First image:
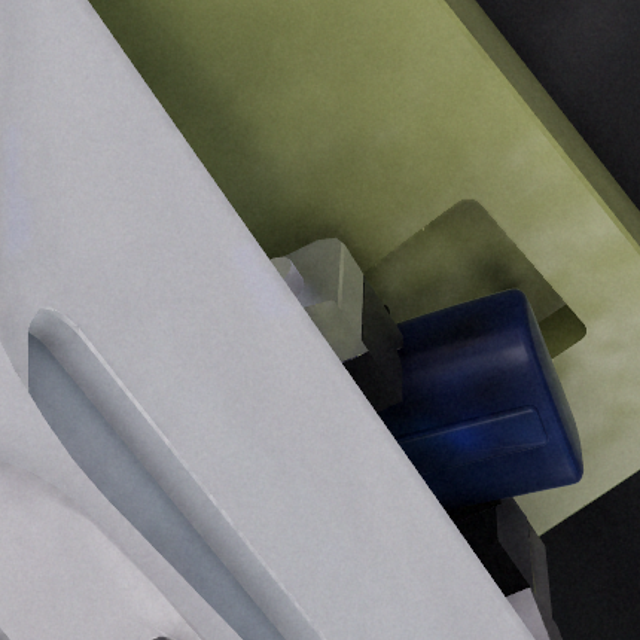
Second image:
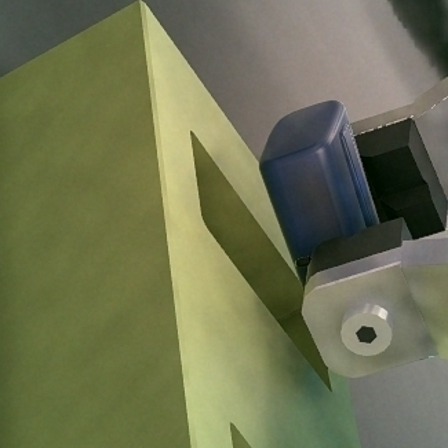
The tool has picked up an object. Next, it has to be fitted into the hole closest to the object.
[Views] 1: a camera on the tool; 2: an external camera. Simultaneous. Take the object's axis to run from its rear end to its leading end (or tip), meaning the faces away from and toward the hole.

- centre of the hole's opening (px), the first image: (402, 357)
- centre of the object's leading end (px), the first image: (410, 391)
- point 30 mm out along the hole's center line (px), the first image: (449, 507)
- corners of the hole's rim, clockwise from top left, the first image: (207, 383), (470, 192), (591, 332), (342, 503)
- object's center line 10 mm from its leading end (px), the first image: (407, 438)
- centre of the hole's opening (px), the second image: (261, 262)
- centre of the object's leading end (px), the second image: (298, 244)
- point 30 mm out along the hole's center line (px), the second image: (419, 177)
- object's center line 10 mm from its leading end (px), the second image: (355, 229)
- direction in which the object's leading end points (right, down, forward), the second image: [-0.94, 0.25, 0.24]
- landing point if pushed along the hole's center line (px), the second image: (262, 263)
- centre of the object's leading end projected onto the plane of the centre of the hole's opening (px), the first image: (400, 359)

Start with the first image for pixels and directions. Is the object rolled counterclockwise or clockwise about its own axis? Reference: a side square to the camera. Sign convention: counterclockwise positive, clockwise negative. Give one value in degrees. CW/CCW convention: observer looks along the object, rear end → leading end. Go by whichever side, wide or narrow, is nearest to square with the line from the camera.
24

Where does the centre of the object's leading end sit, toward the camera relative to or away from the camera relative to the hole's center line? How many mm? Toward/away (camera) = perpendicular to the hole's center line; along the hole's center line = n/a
0 mm

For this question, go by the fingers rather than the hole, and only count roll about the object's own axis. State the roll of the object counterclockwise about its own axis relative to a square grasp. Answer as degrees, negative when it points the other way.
-9

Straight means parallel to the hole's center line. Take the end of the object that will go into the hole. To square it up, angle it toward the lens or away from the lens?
Toward the lens

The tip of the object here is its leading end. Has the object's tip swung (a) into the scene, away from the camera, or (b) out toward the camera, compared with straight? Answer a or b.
a

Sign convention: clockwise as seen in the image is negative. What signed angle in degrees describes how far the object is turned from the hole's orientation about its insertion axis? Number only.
-16

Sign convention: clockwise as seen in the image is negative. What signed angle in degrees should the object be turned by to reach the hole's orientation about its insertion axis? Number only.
16

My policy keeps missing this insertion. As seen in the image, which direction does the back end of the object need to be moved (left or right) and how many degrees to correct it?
Right, 13 degrees

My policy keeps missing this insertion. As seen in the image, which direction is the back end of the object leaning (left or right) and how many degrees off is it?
Left, 13 degrees

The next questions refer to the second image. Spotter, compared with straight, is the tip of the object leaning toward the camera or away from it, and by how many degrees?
Away from the camera, 3°

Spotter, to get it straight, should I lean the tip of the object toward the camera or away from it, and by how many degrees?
Toward the camera, 3°
